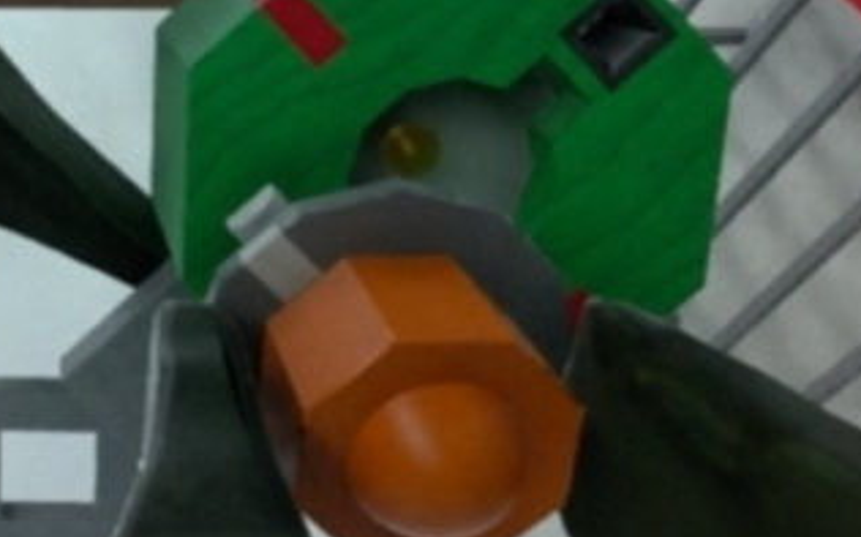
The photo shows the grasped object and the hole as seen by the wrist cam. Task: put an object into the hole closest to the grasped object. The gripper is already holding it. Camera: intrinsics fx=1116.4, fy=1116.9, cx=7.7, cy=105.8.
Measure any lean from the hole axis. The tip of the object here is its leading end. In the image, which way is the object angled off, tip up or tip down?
Tip up

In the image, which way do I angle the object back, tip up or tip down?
Tip down

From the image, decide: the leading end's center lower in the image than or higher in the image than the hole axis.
lower
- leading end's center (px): (340, 291)
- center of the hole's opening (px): (452, 179)
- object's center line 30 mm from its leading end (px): (430, 447)
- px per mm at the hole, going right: 8.1
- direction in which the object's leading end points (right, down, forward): [0.00, -0.34, 0.94]
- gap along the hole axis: 7.0 mm
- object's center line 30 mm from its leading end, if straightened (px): (428, 405)
